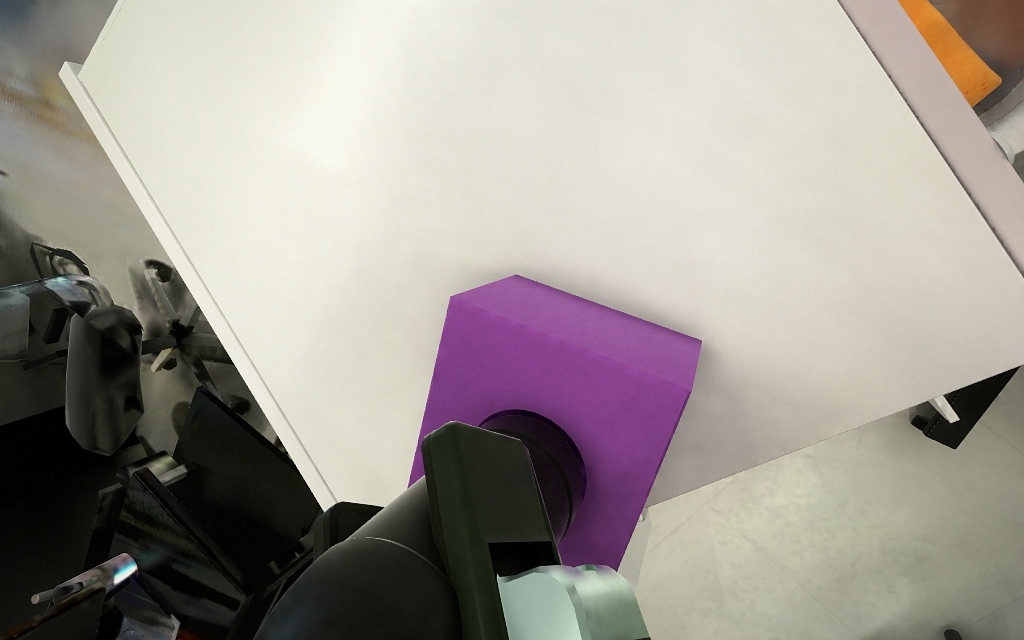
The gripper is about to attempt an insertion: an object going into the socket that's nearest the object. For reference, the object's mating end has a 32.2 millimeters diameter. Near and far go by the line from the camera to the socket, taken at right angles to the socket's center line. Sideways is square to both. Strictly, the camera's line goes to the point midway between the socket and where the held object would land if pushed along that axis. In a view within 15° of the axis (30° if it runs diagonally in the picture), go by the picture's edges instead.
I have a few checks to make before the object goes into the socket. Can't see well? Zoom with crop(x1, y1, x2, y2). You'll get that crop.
crop(340, 210, 770, 640)
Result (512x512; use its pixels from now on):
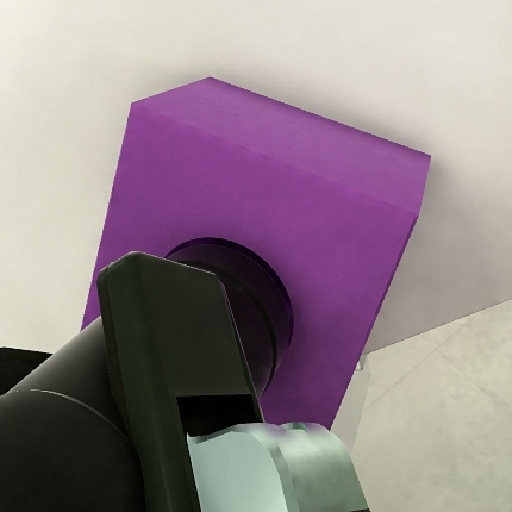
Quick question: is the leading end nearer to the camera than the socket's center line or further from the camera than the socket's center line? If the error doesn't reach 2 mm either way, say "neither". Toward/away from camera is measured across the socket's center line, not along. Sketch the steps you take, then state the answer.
Leading end at [218, 313], socket at [219, 309]
Gap along the axis ≈ 1.0 mm
Pushed straight in, it lands at [220, 310]
Its miss has a component of 0.3 px further from the camera
Scale that way ≈ 3.86 px/mm
Offset = 0.3 / 3.86 = 0.1 mm
So: neither
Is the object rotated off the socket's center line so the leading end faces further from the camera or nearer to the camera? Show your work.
Leading end at [218, 313]
50 mm back along its center line: [91, 470]
If it were straight, that would be at [86, 486]
The difference has a component of 14.4 px nearer to the camera
At about 5.0 px/mm, that's 14.4 / 5.0 = 2.9 mm
Its back end leans asin(2.9 / 50) = 3° that way, so its leading end points further from the camera
So: Further
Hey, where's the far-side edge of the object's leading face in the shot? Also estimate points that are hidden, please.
[181, 361]
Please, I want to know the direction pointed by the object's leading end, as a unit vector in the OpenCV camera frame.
[0.37, -0.15, 0.92]
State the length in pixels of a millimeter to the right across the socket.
4.8
